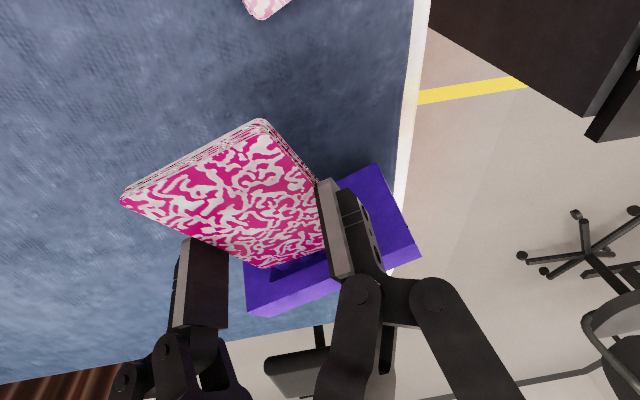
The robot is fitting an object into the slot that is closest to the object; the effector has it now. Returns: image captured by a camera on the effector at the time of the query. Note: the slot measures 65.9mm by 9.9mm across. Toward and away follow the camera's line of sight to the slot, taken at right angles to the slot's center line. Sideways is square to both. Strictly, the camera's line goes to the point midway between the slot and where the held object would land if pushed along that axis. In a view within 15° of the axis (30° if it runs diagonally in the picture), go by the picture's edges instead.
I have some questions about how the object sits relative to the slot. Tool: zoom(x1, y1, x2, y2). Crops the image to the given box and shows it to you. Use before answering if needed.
zoom(150, 70, 470, 390)
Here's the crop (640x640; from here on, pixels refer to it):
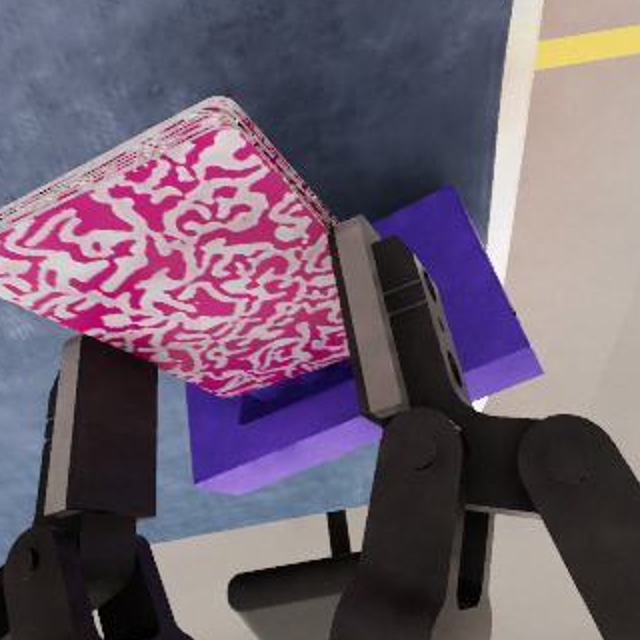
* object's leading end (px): (321, 360)
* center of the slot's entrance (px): (335, 368)
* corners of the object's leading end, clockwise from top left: (236, 382), (413, 317), (417, 335), (237, 399)
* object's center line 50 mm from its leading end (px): (213, 287)
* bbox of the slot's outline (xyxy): [238, 312, 441, 421]
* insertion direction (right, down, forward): [0.43, 0.44, 0.79]
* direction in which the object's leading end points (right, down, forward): [0.42, 0.44, 0.79]
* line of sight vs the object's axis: 32°
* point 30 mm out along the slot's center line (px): (279, 332)
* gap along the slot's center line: 3.9 mm
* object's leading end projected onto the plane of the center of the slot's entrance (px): (327, 364)
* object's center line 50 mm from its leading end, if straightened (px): (210, 287)
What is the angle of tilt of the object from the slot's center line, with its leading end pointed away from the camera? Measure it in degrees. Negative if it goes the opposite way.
1
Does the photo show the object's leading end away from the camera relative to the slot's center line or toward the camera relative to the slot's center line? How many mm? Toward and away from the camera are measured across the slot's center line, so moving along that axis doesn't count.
away, 2.9 mm
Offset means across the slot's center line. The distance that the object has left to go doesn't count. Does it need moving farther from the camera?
No.
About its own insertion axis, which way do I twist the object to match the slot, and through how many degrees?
Counterclockwise, through 4 degrees.
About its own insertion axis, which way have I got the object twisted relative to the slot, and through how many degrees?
Clockwise, through 4 degrees.
